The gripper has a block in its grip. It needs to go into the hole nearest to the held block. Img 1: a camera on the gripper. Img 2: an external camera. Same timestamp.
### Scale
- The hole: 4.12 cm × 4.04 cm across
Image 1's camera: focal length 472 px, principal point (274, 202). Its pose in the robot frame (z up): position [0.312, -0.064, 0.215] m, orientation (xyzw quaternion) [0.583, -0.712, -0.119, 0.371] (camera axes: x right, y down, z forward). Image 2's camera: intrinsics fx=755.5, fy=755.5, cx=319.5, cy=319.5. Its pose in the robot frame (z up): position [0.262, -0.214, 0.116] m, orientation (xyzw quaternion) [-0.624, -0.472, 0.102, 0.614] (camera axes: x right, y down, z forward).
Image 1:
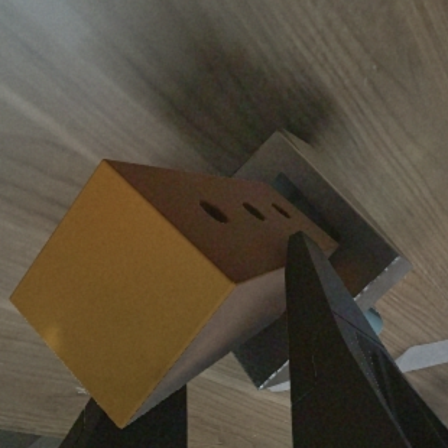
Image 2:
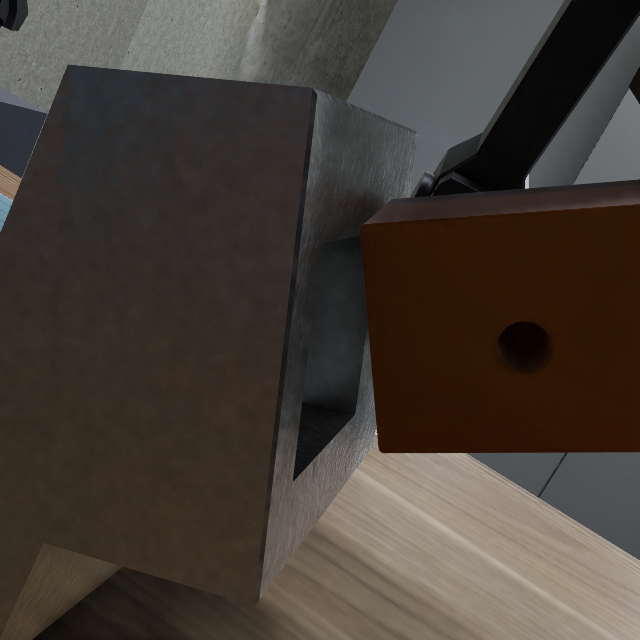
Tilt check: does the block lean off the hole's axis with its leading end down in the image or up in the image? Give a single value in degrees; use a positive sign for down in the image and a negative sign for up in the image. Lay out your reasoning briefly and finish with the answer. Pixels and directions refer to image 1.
Leading end at (273, 250)
50 mm back along its center line: (221, 263)
If it were straight, that would be at (211, 230)
The difference has a component of 27.6 px down in the image
At about 3.19 px/mm, that's 27.6 / 3.19 = 8.7 mm
Its tail end leans asin(8.7 / 50) = 10° that way, so its leading end points up in the image
Final answer: -10
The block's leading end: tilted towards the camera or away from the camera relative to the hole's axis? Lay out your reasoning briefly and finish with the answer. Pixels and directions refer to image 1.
Leading end at (273, 250)
50 mm back along its center line: (221, 263)
If it were straight, that would be at (211, 230)
The difference has a component of 19.1 px towards the camera
At about 2.73 px/mm, that's 19.1 / 2.73 = 7.0 mm
Its tail end leans asin(7.0 / 50) = 8° that way, so its leading end points away from the camera
Final answer: Away
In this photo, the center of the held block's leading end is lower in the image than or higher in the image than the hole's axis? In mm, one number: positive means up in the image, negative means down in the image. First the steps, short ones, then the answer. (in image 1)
Leading end at (273, 250), hole at (276, 235)
Gap along the axis ≈ 6.6 mm
Pushed straight in, it lands at (279, 252)
Its miss has a component of 14.7 px down in the image
Scale that way ≈ 2.34 px/mm
Offset = 14.7 / 2.34 = 6.3 mm
Final answer: -6.3
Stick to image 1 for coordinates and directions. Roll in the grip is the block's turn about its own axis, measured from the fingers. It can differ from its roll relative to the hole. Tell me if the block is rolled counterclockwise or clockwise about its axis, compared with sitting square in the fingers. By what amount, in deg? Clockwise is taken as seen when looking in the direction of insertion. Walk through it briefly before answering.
Across its leading end, its midline runs from (239, 219) to (308, 282)
Square in the fingers, that would run from (254, 207) to (292, 294)
So it's rolled about 25° counterclockwise
Final answer: Counterclockwise, 25 degrees
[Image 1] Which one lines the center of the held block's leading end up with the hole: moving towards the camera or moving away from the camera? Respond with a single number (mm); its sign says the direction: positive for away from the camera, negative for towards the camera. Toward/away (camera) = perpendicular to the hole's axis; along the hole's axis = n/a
3.7
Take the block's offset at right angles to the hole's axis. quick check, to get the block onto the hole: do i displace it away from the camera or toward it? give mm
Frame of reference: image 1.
away from the camera, 3.7 mm
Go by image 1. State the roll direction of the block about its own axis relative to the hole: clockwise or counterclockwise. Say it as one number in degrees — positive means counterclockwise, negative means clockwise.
5
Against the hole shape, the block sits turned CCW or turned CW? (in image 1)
CCW
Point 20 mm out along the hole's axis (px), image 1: (257, 227)
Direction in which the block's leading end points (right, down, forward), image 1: [0.32, 0.01, 0.95]
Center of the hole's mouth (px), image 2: (341, 343)
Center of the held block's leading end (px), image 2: (384, 314)
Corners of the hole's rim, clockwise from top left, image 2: (321, 243), (380, 231), (355, 414), (292, 482)
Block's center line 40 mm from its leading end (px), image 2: (607, 303)
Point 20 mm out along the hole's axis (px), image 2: (446, 363)
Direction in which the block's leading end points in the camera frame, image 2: [-0.97, 0.04, 0.22]
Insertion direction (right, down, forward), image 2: [-0.95, -0.17, 0.27]
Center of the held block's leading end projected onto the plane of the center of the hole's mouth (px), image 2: (350, 308)
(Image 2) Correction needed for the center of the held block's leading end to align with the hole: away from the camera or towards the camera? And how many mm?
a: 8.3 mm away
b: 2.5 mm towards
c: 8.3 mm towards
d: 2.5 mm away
b
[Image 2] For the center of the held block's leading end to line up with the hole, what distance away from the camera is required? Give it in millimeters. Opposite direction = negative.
-2.5
